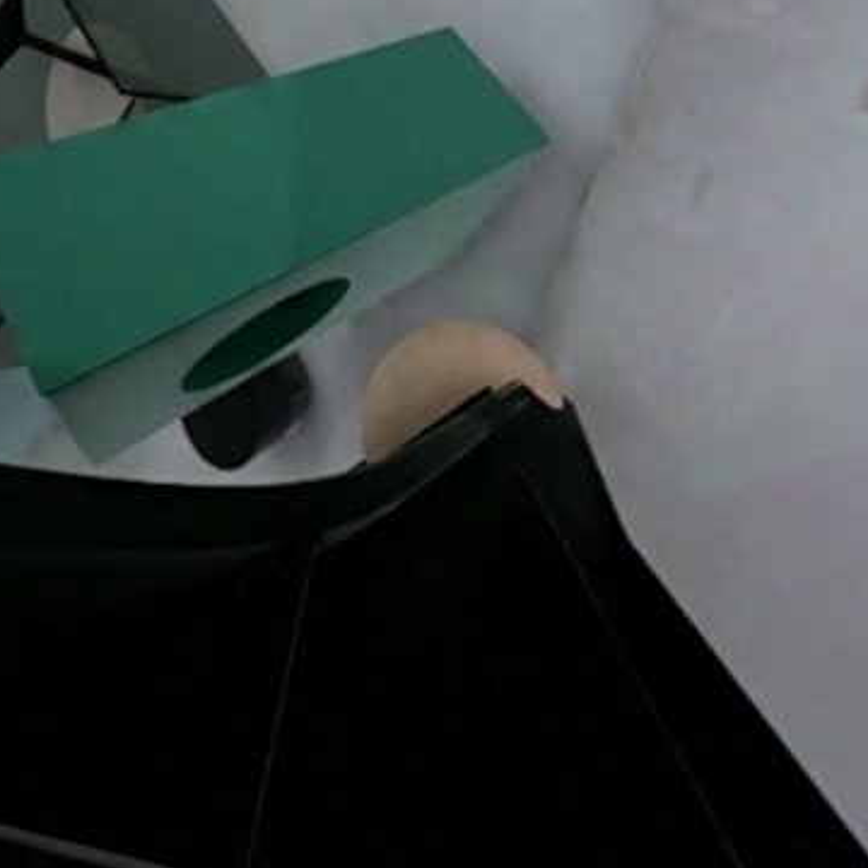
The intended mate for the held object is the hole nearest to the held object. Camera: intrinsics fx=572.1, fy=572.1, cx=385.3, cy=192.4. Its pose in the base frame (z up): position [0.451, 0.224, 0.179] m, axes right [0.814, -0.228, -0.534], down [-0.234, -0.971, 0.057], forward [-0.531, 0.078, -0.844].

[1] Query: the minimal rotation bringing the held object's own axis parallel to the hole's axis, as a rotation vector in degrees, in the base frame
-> [0, 0, 2]
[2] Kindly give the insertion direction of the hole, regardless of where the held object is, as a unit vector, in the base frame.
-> [-0.45, 0.89, 0.00]
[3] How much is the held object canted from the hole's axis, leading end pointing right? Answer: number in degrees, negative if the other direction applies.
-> 2
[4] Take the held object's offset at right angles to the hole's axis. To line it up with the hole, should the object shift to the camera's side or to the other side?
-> the other side
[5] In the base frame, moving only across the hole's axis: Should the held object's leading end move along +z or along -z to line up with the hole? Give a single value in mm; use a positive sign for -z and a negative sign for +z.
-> -4.2
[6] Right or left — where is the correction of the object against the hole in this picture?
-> Left
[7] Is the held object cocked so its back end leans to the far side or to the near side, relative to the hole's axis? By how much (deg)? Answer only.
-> Far side, 1 degree
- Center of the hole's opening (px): [271, 335]
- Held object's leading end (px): [406, 337]
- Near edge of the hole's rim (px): [249, 319]
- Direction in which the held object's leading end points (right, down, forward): [-0.54, -0.78, 0.30]
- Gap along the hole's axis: 19.8 mm
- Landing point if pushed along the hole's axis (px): [353, 261]
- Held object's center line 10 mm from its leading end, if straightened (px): [434, 378]
